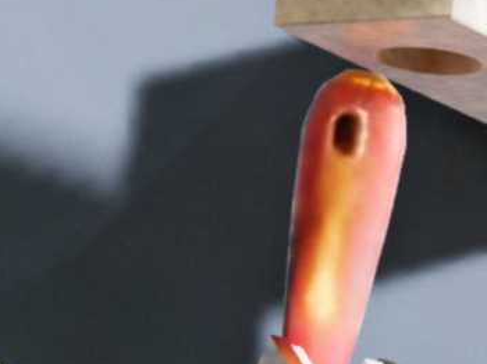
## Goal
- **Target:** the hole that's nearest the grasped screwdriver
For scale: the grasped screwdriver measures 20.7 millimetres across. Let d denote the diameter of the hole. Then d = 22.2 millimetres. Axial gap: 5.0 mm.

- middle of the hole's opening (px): (428, 61)
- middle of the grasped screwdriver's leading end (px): (365, 73)
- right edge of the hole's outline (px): (484, 67)
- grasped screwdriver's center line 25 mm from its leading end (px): (343, 196)
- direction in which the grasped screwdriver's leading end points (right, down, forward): [0.18, -0.98, 0.06]
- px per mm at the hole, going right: 5.0
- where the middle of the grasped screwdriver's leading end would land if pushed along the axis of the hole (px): (368, 48)
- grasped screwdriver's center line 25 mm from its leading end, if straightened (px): (350, 195)
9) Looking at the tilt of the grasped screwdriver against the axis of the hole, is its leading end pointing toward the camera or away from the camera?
toward
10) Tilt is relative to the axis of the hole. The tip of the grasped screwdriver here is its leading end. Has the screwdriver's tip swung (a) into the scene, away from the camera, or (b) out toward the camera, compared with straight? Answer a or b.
b
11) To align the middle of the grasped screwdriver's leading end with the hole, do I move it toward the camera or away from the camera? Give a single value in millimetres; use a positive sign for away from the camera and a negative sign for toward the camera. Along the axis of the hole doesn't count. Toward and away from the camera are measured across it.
4.9
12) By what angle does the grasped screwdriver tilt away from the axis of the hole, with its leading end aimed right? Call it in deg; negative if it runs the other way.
3
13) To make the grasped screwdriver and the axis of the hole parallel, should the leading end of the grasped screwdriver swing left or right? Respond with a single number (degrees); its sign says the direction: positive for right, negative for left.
-3
